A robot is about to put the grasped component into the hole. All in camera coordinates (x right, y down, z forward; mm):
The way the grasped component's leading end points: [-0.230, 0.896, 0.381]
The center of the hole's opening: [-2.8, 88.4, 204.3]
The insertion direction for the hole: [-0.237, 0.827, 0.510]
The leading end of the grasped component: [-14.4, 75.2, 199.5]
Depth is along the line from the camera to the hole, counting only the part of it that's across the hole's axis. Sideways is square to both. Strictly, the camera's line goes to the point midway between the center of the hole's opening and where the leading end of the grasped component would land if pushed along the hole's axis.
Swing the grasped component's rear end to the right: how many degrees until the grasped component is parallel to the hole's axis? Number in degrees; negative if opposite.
2
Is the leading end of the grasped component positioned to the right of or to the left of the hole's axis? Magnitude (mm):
left, 14.7 mm
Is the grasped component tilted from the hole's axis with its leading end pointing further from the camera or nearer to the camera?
nearer
